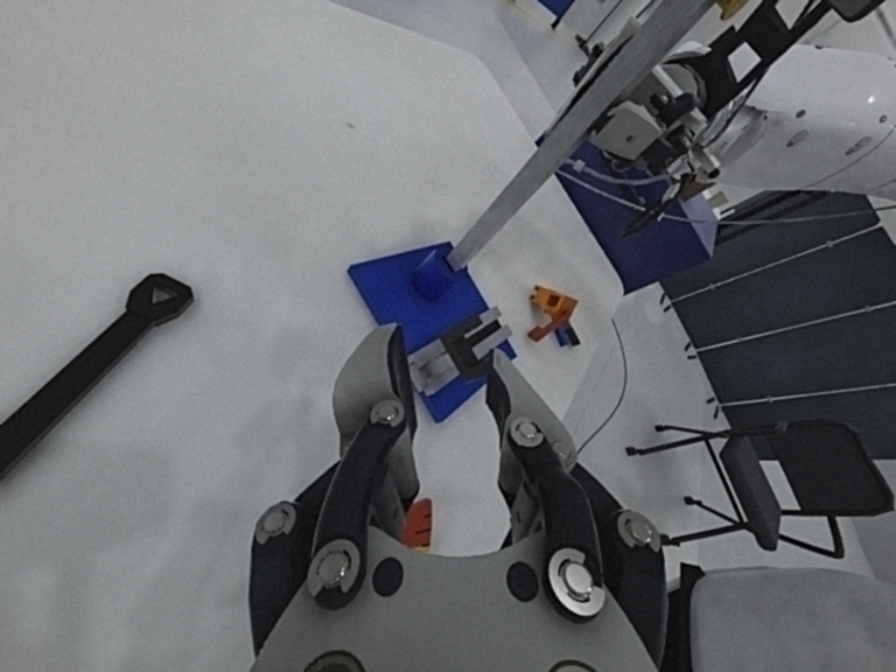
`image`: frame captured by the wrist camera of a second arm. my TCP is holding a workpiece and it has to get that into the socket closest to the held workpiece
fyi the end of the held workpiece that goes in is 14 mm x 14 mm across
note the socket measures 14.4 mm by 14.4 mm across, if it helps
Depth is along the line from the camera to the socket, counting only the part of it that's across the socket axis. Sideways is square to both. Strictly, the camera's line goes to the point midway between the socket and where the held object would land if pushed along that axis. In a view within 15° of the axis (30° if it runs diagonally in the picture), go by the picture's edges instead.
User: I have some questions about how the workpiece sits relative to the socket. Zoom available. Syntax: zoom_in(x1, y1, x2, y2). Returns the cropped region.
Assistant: zoom_in(390, 200, 510, 320)
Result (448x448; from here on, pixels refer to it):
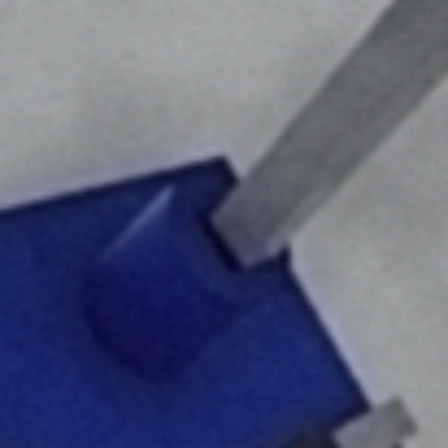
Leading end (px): (243,236)
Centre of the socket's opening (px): (233,235)
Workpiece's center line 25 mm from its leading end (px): (308,164)
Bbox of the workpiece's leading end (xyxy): [207, 207, 278, 268]
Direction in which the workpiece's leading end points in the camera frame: [-0.54, 0.44, 0.72]
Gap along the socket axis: 0.0023 m
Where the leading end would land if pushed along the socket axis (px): (237,242)
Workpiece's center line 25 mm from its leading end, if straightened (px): (313,175)
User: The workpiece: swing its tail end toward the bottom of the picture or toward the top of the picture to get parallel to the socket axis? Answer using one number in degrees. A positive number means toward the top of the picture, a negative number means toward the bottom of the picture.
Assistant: -6
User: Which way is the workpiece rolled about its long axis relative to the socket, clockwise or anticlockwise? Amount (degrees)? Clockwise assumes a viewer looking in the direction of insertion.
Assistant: 2 degrees anticlockwise
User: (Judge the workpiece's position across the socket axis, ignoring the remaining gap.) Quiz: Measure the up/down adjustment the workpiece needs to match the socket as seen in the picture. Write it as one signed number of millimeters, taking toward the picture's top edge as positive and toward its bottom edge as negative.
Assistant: +1.7 mm
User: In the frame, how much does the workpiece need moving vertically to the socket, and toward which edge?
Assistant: 1.7 mm, toward the top edge
